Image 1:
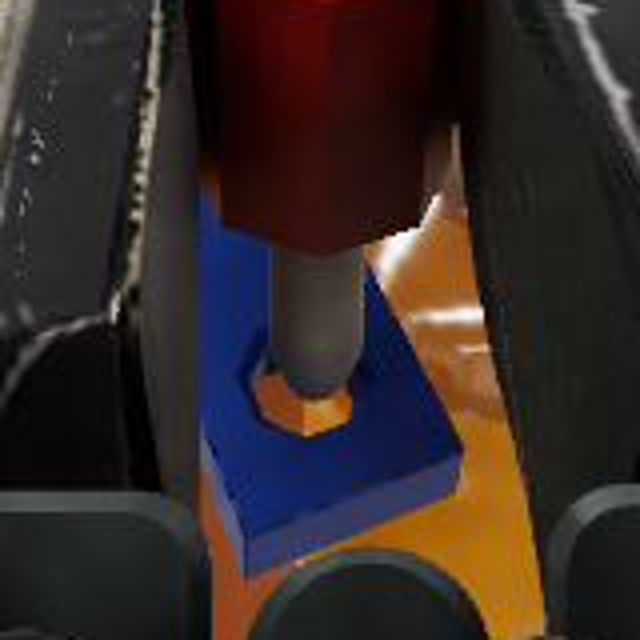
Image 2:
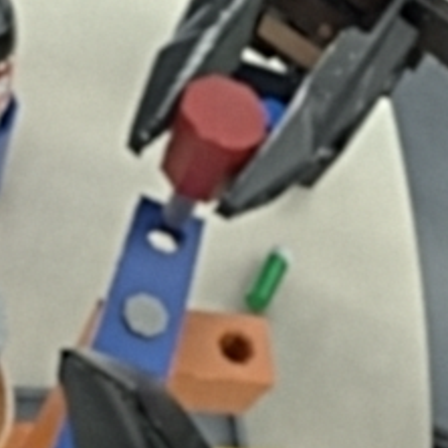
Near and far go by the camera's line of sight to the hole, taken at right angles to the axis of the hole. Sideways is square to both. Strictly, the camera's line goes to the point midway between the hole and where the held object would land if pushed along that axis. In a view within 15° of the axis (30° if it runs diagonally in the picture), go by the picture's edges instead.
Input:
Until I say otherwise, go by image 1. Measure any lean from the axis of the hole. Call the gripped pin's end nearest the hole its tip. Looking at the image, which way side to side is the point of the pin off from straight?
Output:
Right
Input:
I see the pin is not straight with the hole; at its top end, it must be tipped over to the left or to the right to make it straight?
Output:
It must be tipped to the right.
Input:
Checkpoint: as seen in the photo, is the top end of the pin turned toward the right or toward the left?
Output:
left
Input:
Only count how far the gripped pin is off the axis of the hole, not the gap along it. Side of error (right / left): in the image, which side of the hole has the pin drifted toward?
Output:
Right
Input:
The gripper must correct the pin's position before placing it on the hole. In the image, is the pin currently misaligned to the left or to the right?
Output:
To the right
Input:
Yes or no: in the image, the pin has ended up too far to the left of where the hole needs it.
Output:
No
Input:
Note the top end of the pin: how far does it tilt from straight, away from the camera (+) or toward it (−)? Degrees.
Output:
9°
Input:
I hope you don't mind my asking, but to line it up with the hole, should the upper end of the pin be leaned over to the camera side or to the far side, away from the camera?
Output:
Camera side
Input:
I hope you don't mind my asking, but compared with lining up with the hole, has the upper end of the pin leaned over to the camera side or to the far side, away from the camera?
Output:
Far side
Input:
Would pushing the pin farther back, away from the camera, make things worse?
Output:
No
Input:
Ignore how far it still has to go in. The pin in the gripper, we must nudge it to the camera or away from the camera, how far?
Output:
Away from the camera, 2.1 mm.
